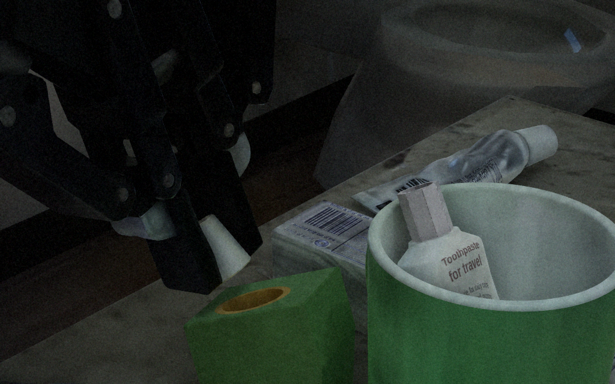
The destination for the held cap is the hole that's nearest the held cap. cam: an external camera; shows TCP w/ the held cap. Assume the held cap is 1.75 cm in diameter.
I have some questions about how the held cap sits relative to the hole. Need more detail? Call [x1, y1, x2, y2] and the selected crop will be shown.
[150, 190, 320, 360]
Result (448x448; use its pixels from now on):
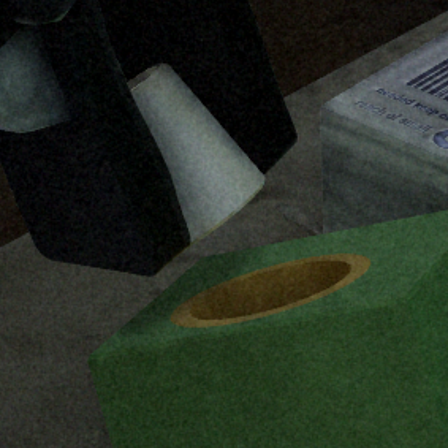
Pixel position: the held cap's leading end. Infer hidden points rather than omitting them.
[211, 221]
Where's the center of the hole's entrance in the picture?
[270, 289]
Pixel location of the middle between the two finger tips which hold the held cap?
[172, 201]
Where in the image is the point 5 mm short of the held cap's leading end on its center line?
[187, 189]
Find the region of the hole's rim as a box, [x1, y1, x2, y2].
[189, 260, 351, 319]
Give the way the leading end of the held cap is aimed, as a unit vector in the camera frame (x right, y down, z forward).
[0.58, 0.80, 0.12]
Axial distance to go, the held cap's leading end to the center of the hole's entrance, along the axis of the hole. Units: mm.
10 mm
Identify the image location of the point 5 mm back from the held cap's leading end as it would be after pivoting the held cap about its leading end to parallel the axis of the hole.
[200, 183]
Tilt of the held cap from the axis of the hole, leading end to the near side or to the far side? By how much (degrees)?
3° to the near side
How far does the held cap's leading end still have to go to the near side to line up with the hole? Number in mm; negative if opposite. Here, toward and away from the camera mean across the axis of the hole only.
4
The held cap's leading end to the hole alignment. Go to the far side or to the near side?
near side
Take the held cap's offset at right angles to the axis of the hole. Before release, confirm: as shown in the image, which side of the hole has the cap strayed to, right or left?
Left
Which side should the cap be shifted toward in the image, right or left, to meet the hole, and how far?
Right, 5 mm
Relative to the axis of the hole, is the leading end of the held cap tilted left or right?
right
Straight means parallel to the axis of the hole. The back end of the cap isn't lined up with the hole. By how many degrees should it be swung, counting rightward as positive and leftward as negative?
+20°
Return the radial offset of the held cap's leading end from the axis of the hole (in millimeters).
6
